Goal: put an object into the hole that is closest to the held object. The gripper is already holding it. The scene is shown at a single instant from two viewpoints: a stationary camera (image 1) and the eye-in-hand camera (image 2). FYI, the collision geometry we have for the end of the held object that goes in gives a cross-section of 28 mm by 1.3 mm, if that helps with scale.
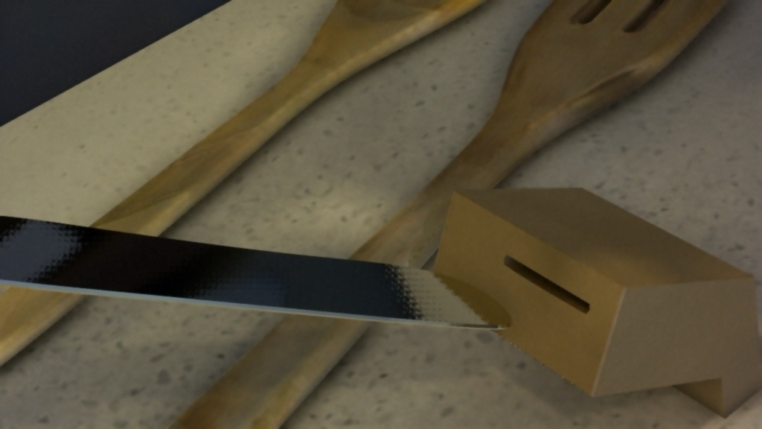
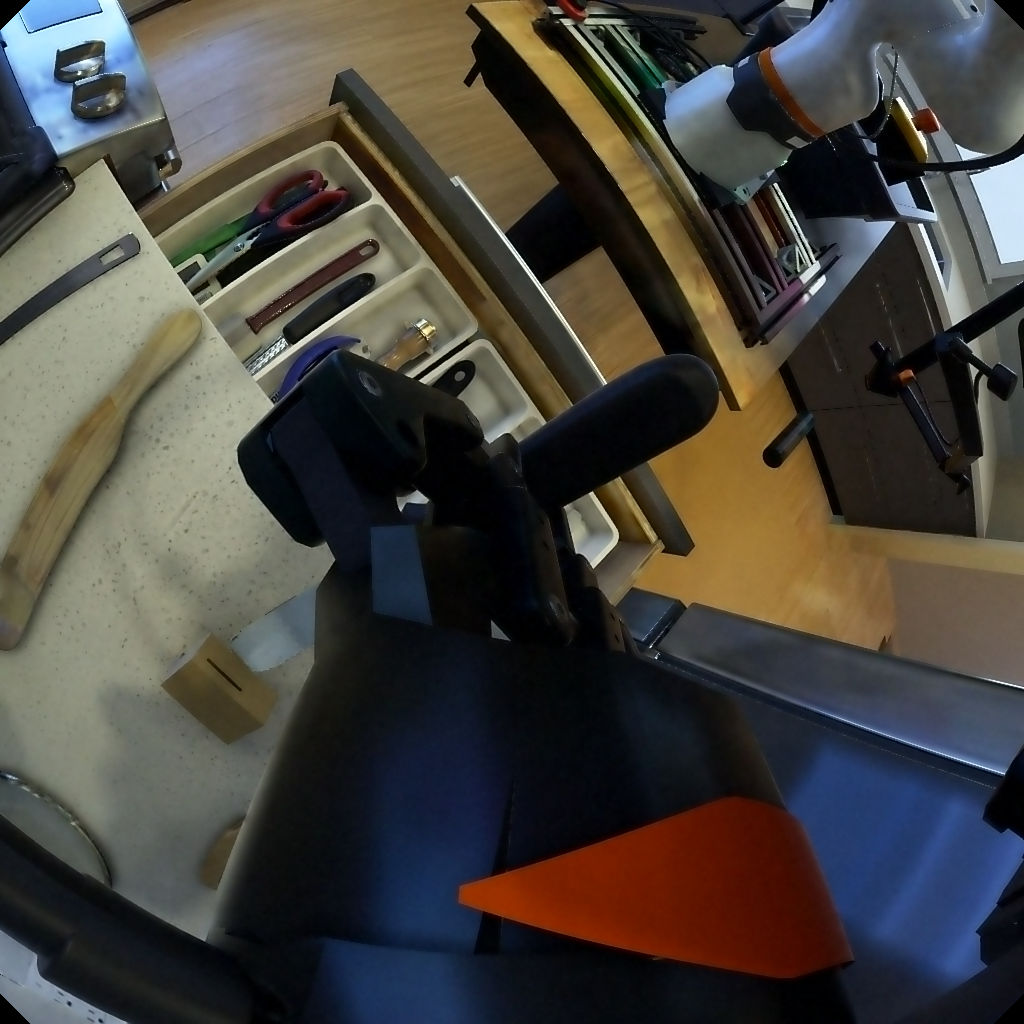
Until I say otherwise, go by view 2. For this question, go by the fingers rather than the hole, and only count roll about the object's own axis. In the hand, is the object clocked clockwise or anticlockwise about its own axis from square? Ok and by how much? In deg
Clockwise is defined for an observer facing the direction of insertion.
5° clockwise
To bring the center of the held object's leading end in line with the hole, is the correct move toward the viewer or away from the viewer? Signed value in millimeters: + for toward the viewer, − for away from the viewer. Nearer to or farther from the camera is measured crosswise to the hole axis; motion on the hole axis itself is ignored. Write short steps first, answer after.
View 2: leading end at [238, 660], hole at [224, 675]
View 1: leading end at [495, 301], hole at [545, 284]
Let g be the gap along the axis, d the offset away from view 2's camera, and s the offset downward in view 2
s ≈ -2.2 mm
In view 2 it looks 12.3 mm out along the axis: 0.62 g + 0.78 d = 12.3
In view 1 it looks 3.2 mm across the axis (down is positive): 0.72 d - 0.69 s = 3.2
Solving: g = 16.9 mm, d = 2.3 mm
Answer: 2.3
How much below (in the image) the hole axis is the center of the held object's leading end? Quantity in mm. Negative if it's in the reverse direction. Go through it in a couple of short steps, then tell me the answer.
Leading end at [238, 660], hole at [224, 675]
Gap along the axis ≈ 16.9 mm
Pushed straight in, it lands at [224, 670]
Its miss has a component of 3.6 px toward the top of the picture
Scale that way ≈ 1.65 px/mm
Offset = 3.6 / 1.65 = 2.2 mm
Answer: -2.2
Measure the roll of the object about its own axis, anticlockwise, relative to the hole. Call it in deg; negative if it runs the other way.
-4
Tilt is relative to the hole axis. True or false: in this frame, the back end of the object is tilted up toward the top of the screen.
False
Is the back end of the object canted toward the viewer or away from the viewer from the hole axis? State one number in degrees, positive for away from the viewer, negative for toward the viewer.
-7
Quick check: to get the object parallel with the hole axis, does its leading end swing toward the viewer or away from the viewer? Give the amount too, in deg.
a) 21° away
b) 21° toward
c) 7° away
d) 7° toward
d
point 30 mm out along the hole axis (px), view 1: [452, 291]
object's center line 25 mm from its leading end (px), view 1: [418, 295]
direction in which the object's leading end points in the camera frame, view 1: [0.72, 0.09, 0.68]
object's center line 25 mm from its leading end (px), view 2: [258, 648]
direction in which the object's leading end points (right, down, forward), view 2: [-0.81, 0.48, 0.34]
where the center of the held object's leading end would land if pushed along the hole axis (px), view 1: [546, 297]
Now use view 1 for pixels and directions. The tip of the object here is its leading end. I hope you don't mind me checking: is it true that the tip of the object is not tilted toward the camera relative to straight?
Yes
